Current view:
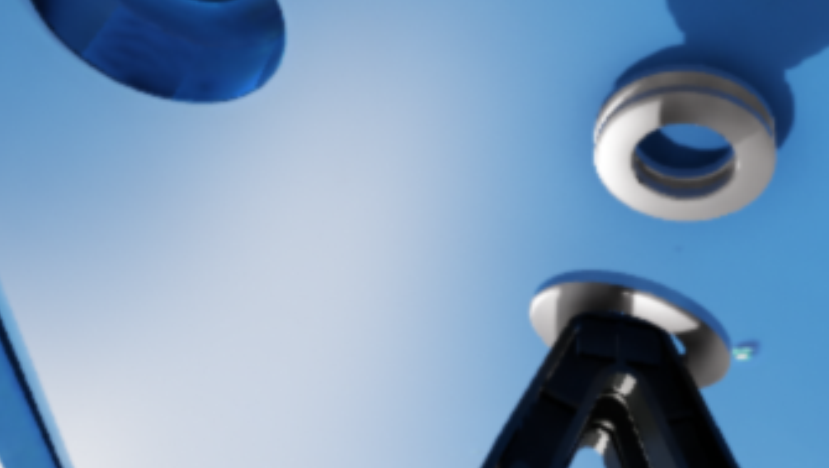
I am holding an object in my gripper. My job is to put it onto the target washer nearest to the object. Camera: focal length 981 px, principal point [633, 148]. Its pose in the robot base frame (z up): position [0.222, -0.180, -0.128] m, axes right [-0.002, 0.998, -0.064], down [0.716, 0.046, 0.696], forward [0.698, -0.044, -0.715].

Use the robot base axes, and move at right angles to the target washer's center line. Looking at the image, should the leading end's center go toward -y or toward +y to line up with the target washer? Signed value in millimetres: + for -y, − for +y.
-6.7
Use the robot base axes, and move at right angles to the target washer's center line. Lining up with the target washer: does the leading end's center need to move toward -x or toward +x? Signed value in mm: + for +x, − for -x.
-3.4
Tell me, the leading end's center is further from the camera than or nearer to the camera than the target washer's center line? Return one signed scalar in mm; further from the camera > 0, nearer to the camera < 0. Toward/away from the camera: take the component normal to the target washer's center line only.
3.5
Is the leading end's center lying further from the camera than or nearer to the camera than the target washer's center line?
further
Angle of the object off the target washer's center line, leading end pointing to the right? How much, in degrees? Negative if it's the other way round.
11
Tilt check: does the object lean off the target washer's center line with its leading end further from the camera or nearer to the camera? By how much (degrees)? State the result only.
nearer, 7°
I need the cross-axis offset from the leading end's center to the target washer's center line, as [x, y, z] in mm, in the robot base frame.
[-3.4, 6.7, 0.0]
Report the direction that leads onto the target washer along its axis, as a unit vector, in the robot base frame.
[0.00, 0.00, -1.00]
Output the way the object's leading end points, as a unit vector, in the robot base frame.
[-0.12, 0.20, -0.97]
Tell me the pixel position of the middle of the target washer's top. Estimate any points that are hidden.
[684, 163]
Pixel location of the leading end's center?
[631, 327]
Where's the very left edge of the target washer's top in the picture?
[593, 158]
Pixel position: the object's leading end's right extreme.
[732, 352]
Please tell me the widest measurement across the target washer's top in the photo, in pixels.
181 px
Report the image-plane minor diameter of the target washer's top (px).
128 px
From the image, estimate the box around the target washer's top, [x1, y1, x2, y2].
[594, 95, 775, 223]
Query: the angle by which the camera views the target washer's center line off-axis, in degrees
45°
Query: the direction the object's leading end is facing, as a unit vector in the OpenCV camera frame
[0.26, -0.76, 0.60]
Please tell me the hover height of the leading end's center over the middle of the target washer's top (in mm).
30.7 mm
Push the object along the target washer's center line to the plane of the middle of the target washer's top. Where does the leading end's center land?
[643, 176]
